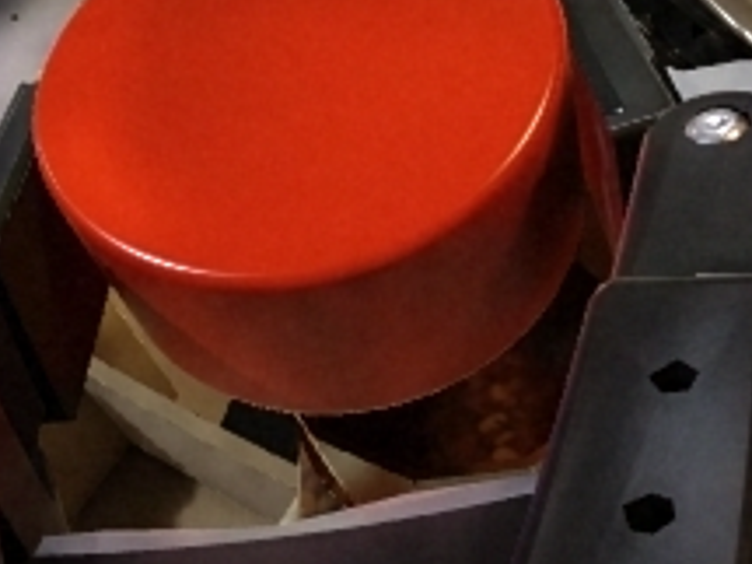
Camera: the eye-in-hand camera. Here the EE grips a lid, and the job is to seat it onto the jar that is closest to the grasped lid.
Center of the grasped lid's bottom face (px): [346, 211]
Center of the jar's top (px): [459, 295]
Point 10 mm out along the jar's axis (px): [449, 254]
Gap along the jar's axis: 12.4 mm
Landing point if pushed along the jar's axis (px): [365, 264]
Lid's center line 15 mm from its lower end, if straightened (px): [319, 135]

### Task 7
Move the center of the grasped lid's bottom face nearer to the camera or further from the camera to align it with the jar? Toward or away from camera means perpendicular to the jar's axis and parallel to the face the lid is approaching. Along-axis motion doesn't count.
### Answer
Nearer

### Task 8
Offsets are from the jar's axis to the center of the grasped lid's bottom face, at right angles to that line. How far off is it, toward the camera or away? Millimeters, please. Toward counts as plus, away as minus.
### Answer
-8.4 mm

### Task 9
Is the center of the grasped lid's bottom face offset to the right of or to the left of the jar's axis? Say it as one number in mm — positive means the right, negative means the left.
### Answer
-9.9
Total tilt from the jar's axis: 0.8 degrees
